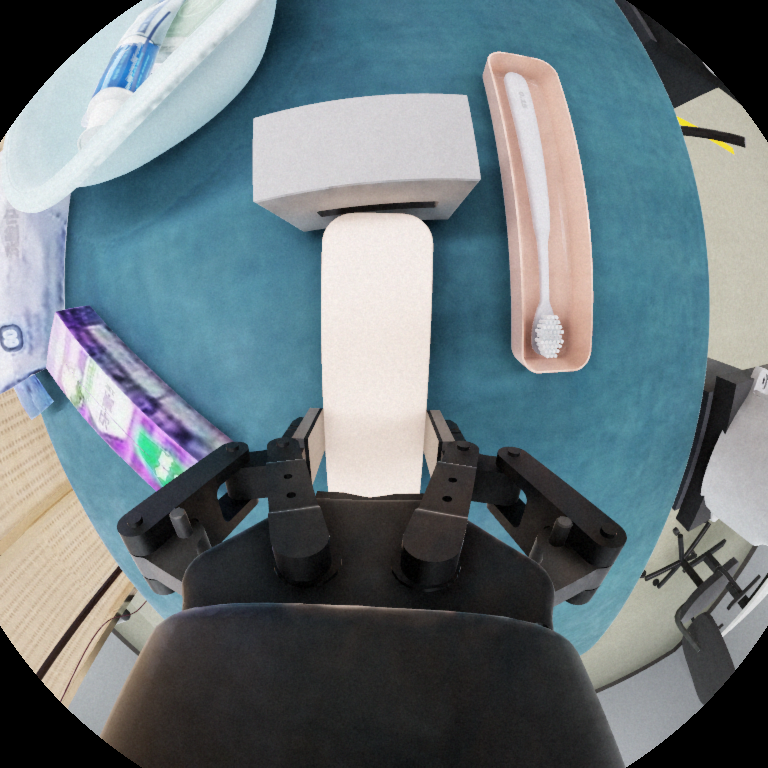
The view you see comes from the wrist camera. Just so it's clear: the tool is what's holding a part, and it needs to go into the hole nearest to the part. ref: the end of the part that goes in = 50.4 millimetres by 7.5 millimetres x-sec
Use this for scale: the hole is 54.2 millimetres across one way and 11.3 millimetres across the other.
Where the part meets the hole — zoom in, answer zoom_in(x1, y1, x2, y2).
zoom_in(150, 180, 590, 620)
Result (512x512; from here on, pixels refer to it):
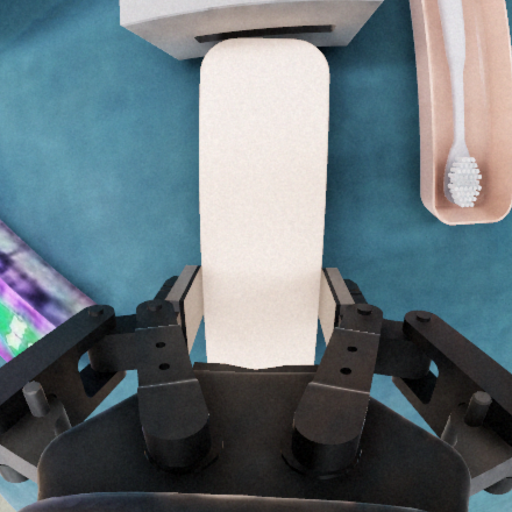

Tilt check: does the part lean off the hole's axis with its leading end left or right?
Right

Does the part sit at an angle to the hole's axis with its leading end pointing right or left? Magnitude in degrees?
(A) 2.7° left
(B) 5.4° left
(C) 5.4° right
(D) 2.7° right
C

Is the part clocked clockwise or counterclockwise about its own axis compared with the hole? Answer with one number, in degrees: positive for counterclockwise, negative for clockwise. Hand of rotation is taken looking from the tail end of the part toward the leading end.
-2.0

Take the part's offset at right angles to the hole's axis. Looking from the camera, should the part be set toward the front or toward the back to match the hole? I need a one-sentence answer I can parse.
It should be set toward the front.

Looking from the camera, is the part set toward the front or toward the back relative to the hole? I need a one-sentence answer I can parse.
It is set toward the back.

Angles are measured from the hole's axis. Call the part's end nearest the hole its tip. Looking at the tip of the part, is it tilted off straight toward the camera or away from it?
Away

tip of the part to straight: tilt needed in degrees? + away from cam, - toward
-1.8°
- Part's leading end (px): (265, 39)
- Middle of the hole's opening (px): (265, 32)
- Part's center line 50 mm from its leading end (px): (263, 162)
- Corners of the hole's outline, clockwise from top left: (193, 36), (336, 24), (332, 32), (199, 43)
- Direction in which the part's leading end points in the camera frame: [0.02, -0.96, -0.26]
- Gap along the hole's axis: 3 mm
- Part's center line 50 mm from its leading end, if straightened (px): (275, 162)
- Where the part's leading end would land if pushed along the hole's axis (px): (264, 33)
